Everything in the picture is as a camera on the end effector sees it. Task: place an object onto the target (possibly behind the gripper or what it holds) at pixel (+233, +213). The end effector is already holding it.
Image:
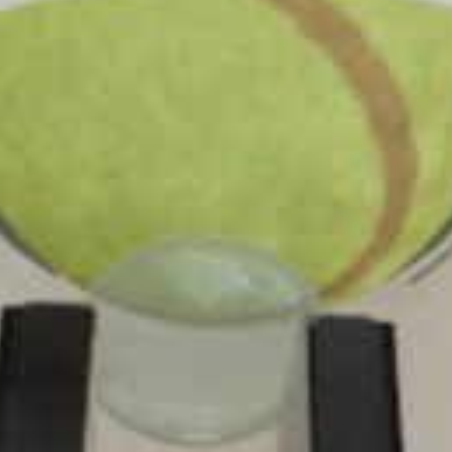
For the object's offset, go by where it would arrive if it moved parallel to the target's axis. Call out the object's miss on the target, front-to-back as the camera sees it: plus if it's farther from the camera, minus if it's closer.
-4.7 mm
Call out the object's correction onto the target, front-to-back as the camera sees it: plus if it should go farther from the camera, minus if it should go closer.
+4.7 mm
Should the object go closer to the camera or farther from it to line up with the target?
Farther
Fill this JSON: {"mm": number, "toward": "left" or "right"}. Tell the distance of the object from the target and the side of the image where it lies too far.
{"mm": 3.1, "toward": "left"}
